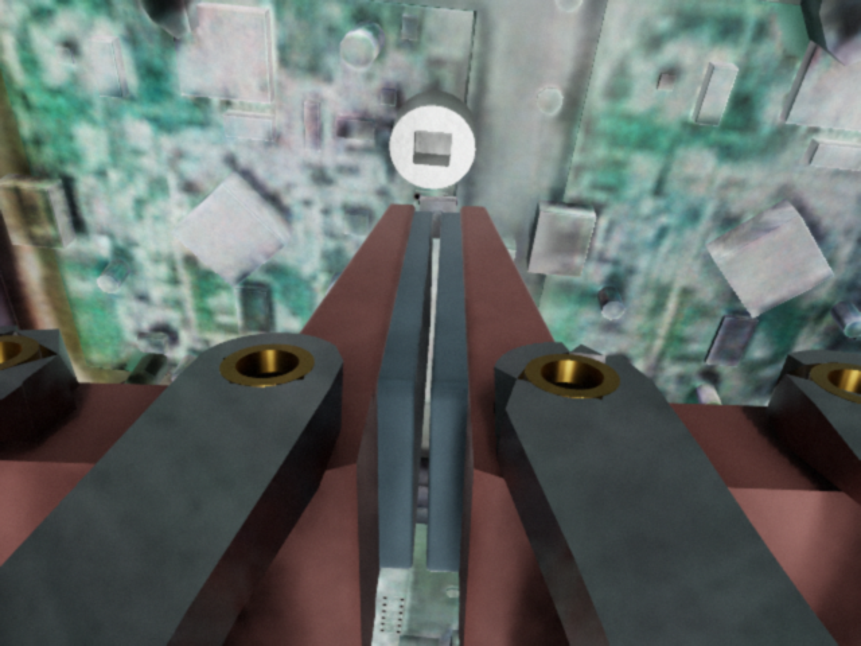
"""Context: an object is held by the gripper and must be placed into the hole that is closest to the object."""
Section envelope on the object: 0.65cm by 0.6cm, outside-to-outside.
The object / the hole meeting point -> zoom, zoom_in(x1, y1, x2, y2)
zoom_in(360, 90, 530, 260)
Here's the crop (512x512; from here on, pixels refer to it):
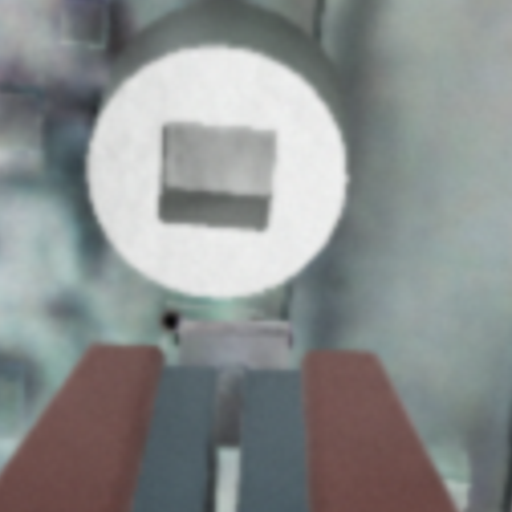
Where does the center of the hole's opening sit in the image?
(216, 177)
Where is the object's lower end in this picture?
(234, 364)
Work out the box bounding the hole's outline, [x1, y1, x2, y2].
[157, 120, 278, 232]
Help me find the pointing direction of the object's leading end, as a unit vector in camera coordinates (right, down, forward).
[0.03, -0.44, 0.90]
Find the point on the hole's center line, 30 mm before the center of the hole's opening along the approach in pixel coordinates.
(186, 383)
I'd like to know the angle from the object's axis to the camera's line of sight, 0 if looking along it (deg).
16.3
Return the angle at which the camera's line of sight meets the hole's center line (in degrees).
20.8
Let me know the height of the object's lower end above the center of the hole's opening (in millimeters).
20.5
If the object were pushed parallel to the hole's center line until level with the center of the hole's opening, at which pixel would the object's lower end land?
(248, 227)
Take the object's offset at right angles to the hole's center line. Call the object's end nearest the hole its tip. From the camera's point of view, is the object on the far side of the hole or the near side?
The far side
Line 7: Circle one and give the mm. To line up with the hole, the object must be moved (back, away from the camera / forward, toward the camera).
Forward, toward the camera, 3.1 mm
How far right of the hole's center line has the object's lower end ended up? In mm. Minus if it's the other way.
2.5
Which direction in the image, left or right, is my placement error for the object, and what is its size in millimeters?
Right, 2.5 mm
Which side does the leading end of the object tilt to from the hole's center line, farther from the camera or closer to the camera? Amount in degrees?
9.6 degrees farther
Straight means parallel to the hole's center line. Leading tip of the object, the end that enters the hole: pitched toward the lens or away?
Away
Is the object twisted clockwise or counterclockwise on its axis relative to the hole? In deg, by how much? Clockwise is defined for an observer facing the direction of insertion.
4.0 degrees counterclockwise
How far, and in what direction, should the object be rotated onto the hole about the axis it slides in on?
4.0 degrees clockwise
